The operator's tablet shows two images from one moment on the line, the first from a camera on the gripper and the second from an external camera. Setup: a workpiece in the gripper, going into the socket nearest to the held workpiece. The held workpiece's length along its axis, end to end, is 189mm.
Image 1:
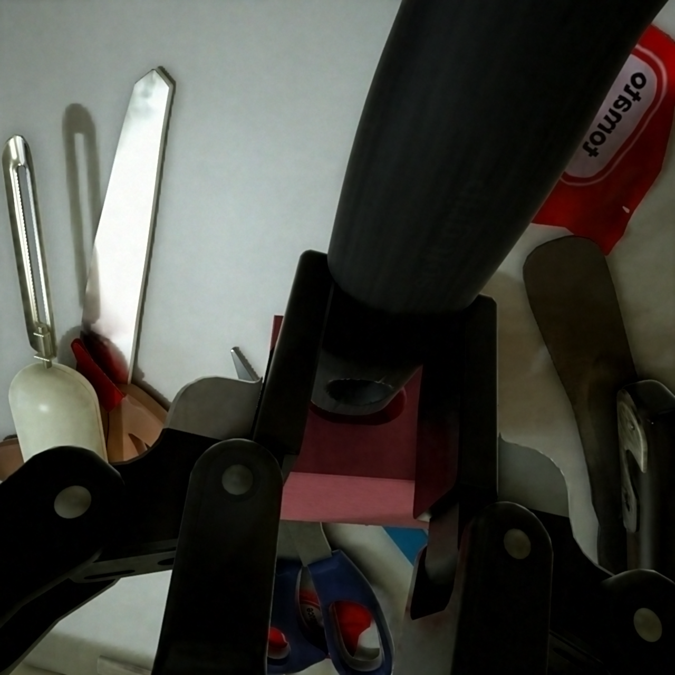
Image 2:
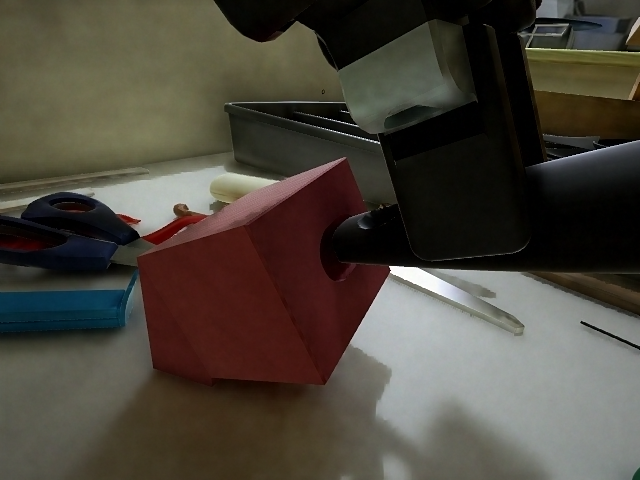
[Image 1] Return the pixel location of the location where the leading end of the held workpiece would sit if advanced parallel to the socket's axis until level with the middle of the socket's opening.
[345, 398]

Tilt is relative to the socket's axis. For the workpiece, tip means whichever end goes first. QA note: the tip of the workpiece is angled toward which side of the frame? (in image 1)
Left

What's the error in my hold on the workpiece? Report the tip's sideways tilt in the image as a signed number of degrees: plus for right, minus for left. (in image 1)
-6°

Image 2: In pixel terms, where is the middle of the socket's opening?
[343, 246]

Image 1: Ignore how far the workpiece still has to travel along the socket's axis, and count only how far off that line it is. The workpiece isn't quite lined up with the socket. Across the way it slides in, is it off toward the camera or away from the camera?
toward

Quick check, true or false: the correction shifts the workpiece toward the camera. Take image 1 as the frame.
False

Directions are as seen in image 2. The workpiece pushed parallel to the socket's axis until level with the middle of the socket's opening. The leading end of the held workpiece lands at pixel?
[345, 238]

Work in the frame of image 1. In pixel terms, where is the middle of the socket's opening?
[355, 394]

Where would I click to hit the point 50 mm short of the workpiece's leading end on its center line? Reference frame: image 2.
[548, 214]

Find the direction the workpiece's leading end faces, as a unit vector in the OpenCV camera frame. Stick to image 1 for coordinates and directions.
[-0.19, 0.54, 0.82]

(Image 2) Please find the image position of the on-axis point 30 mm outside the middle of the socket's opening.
[448, 224]

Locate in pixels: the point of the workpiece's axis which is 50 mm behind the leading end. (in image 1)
[404, 266]

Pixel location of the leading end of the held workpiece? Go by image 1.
[345, 397]

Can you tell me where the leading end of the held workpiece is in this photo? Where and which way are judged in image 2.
[346, 238]

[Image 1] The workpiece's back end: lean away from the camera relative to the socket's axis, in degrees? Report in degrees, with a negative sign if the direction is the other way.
4

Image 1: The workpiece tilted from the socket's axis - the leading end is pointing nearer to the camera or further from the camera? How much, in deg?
nearer, 4 degrees

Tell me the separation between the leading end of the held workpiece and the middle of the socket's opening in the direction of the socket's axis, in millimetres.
0.5 mm

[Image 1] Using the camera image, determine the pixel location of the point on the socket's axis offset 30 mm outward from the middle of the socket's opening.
[372, 331]

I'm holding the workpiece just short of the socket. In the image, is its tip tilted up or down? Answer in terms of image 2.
Up
